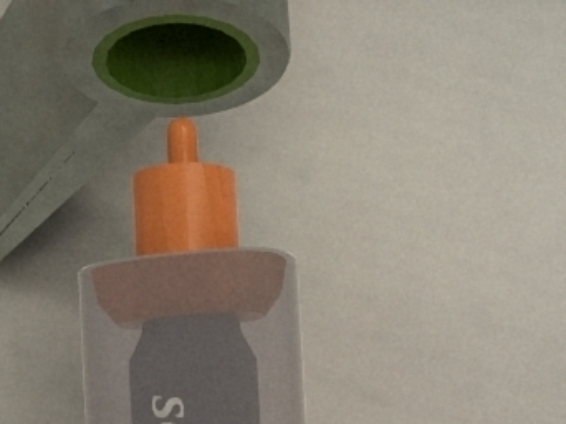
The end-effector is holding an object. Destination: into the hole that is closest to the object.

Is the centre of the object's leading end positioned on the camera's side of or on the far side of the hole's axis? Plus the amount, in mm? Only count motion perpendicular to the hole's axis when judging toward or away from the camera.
far side, 0.4 mm
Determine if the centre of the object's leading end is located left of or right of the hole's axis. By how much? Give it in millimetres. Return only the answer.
right, 0.2 mm
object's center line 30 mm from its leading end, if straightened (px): [193, 370]
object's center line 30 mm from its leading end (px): [194, 380]
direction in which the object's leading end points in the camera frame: [-0.05, -1.00, 0.03]
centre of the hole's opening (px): [176, 62]
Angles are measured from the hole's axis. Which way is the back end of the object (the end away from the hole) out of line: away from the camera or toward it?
Away from the camera
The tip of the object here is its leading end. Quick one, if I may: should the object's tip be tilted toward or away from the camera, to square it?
Away
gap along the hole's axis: 6.8 mm
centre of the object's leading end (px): [181, 117]
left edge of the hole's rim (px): [105, 64]
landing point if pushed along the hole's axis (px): [178, 63]
